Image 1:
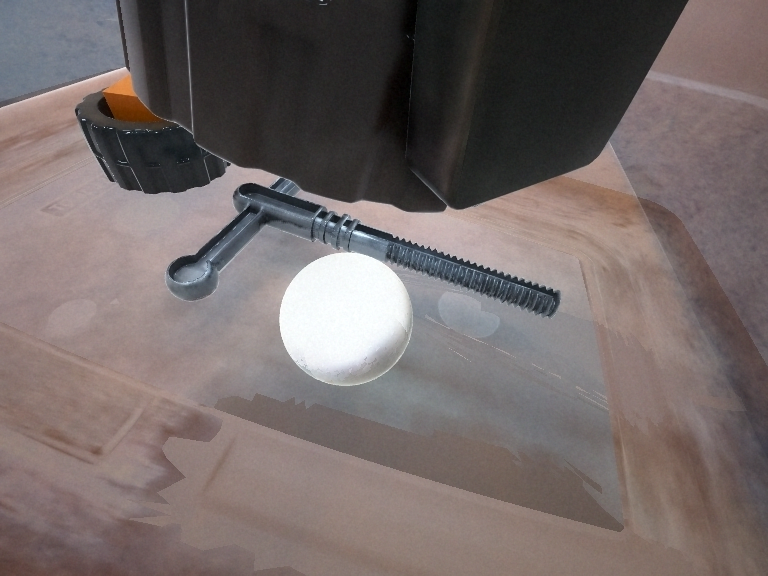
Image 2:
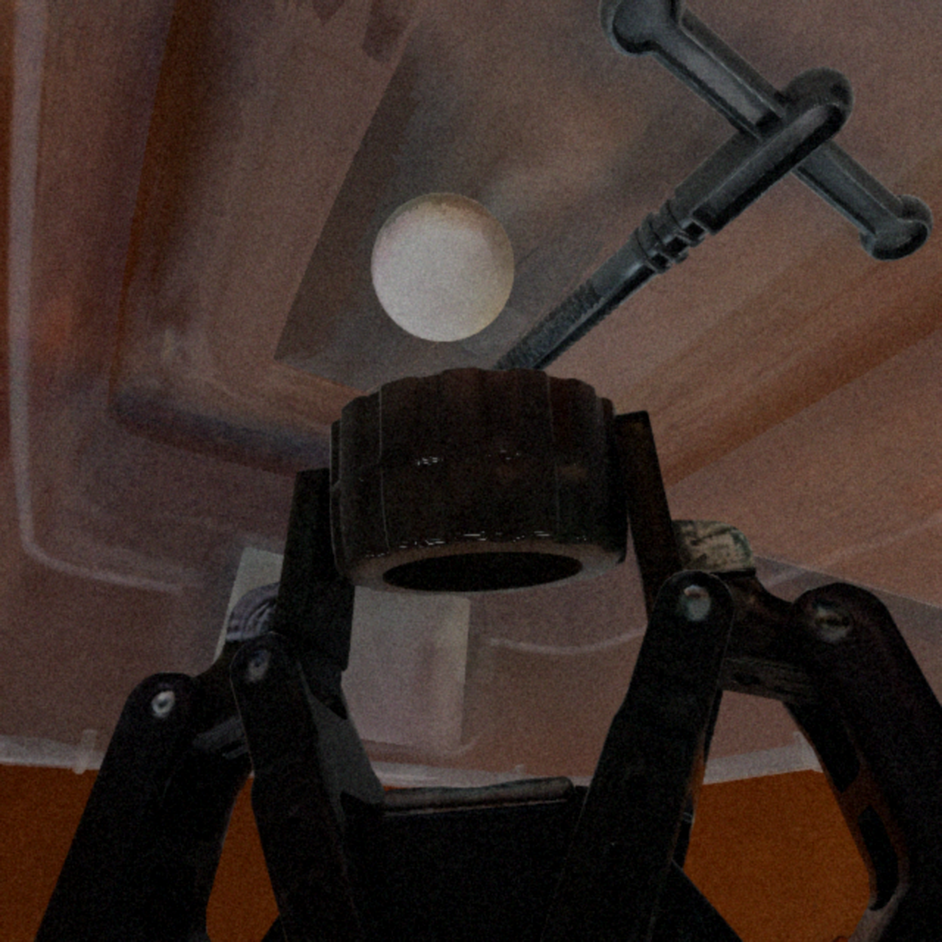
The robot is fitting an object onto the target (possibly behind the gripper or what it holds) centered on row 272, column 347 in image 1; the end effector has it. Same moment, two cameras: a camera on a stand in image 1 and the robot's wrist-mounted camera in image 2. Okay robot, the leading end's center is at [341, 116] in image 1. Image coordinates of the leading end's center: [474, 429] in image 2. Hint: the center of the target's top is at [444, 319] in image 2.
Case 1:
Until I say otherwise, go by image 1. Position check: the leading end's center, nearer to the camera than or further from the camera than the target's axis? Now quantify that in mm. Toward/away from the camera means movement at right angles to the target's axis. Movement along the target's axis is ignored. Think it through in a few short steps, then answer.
Image 1: leading end at [341, 116], target at [347, 272]
Image 2: leading end at [474, 429], target at [444, 319]
Let g be the gap along the axis, d the offset away from image 1's camera, and s the offset to the right in image 1
s ≈ -1.0 mm
In image 1 it looks 27.8 mm out along the axis: 0.71 g + 0.7 d + 0.01 s = 27.8
In image 2 it looks 5.6 mm across the axis (right is positive): 0.99 d - 0.15 s = 5.6
Solving: g = 33.7 mm, d = 5.5 mm
Answer: further, 5.5 mm

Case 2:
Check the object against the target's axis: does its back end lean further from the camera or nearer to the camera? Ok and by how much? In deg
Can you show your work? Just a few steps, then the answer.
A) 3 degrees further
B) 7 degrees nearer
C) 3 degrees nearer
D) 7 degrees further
If it were straight, the object would be seen about 70° from end-on
It's seen about 73° from end-on
Its back end leans 73 - 70 = 3° further from the camera, so its leading end points nearer to the camera
Answer: A

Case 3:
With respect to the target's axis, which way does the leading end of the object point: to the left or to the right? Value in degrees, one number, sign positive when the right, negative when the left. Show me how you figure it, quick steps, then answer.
Leading end at [341, 116]
10 mm back along its center line: [355, 51]
If it were straight, that would be at [340, 49]
The difference has a component of 15.1 px to the right
At about 6.39 px/mm, that's 15.1 / 6.39 = 2.4 mm
Its back end leans asin(2.4 / 10) = 14° that way, so its leading end points to the left
Answer: -14
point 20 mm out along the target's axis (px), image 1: [347, 200]
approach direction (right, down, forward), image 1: [-0.08, 0.68, 0.73]
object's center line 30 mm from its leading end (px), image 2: [482, 566]
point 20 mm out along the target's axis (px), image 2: [446, 382]
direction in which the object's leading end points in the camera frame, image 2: [-0.05, -0.94, 0.33]
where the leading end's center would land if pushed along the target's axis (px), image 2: [467, 318]
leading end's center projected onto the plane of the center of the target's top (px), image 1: [343, 256]
